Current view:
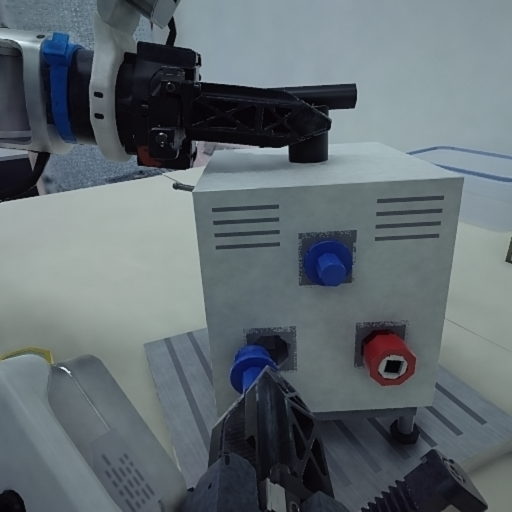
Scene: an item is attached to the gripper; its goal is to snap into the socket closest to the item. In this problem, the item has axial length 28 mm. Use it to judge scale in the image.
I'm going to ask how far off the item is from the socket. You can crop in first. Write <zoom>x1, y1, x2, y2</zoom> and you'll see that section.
<zoom>170, 280, 310, 420</zoom>
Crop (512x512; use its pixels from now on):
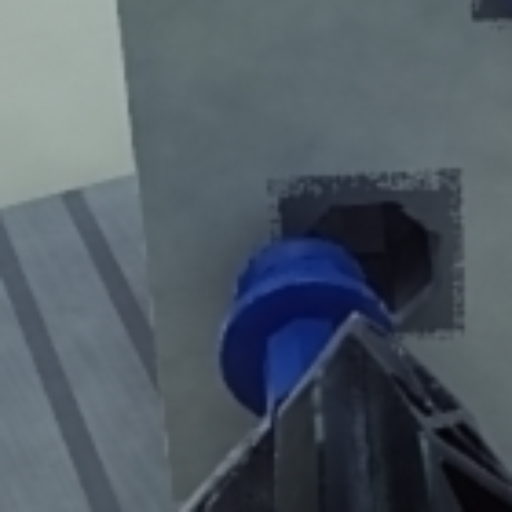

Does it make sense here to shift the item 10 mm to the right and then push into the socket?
No. Tilt the item's rear end 4 deg to the left, pivoting on its leading end. Then make that move, and push it straight in.

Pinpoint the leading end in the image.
x=299, y=284

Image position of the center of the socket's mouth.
x=368, y=262

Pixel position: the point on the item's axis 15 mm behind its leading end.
x=308, y=352

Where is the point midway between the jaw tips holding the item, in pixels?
x=323, y=382

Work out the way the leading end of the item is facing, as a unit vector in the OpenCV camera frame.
[-0.08, -0.36, 0.93]

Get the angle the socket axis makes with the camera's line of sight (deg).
35 deg

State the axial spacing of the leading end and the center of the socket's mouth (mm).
5 mm

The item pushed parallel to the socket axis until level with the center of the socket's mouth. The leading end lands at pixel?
x=299, y=263

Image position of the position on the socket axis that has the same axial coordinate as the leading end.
x=370, y=283
